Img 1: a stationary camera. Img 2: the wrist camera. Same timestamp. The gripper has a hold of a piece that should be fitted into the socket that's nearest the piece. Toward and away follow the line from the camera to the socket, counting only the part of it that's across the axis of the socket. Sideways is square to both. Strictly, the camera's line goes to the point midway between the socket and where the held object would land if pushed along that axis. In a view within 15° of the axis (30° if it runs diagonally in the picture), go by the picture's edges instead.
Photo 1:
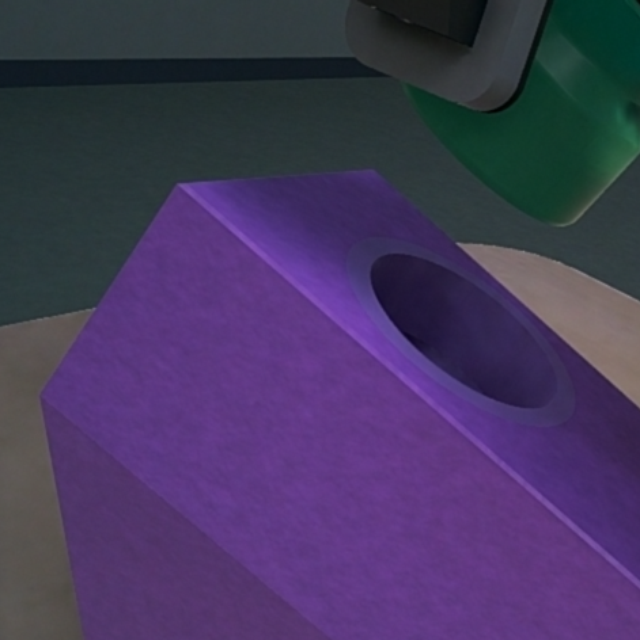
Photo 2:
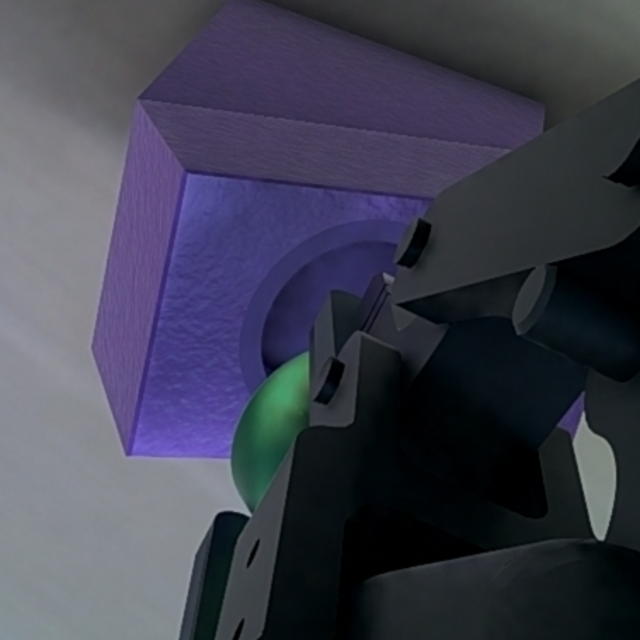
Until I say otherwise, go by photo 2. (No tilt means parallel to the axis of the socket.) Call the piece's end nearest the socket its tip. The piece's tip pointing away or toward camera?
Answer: toward
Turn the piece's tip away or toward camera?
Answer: away
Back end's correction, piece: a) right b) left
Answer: b
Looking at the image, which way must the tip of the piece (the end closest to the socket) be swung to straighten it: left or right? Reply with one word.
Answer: right
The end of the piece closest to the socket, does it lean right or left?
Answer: It leans left.
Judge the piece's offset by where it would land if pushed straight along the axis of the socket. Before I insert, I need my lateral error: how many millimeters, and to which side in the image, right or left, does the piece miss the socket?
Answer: 12.9 mm, left
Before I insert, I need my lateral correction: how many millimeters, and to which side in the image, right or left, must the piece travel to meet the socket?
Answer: 12.9 mm, right
